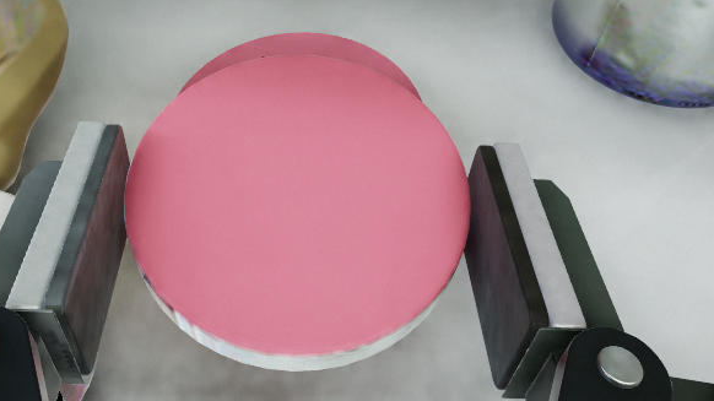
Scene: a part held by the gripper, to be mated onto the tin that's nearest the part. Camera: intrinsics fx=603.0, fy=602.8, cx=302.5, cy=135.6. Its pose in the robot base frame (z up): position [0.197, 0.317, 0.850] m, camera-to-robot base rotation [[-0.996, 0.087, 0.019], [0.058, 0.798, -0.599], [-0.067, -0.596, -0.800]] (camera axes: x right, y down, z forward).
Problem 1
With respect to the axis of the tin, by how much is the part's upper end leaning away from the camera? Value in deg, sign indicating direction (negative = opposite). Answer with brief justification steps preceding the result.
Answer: If it were straight, the part would be seen about 31° from end-on
It's seen about 29° from end-on
Its upper end leans 31 - 29 = 2° closer to the camera, so its leading end points farther from the camera
So: -2
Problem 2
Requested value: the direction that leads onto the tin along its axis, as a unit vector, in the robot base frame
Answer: [0.00, 0.00, -1.00]
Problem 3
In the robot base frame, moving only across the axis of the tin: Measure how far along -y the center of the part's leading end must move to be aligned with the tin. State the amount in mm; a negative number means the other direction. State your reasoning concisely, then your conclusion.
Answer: Move right ≈ 1.4 mm, along [-1.00, -0.06, 0.00]
Move farther from the camera ≈ 30.0 mm, along [0.06, -1.00, 0.00]
y: 1.4 × -0.06 + 30.0 × -1.0 = -30.1 mm
So: 30.1
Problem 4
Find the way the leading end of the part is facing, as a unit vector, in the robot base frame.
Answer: [0.09, -0.03, -1.00]
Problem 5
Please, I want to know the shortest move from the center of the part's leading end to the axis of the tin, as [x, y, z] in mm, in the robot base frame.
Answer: [0.4, -30.0, 0.0]
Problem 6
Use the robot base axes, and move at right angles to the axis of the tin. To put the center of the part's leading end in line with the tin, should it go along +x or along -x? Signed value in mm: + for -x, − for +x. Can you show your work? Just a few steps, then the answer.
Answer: Move right ≈ 1.4 mm, along [-1.00, -0.06, 0.00]
Move farther from the camera ≈ 30.0 mm, along [0.06, -1.00, 0.00]
x: 1.4 × -1.0 + 30.0 × 0.06 = 0.4 mm
So: -0.4
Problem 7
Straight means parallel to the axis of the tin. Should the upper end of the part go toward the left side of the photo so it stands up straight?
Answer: Yes
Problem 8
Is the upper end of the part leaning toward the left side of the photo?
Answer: No
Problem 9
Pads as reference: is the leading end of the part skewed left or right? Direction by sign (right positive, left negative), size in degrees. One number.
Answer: 1
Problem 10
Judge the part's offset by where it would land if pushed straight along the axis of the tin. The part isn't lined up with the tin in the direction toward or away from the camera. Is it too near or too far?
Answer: Too near
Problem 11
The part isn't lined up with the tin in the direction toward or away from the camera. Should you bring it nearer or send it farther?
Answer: Farther
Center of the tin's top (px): [293, 124]
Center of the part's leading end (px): [297, 200]
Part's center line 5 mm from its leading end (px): [298, 187]
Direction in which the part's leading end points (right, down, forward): [-0.02, 0.58, 0.81]
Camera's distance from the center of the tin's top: 14.9 cm
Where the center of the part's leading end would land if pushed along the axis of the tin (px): [302, 232]
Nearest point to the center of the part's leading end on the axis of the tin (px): [289, 87]
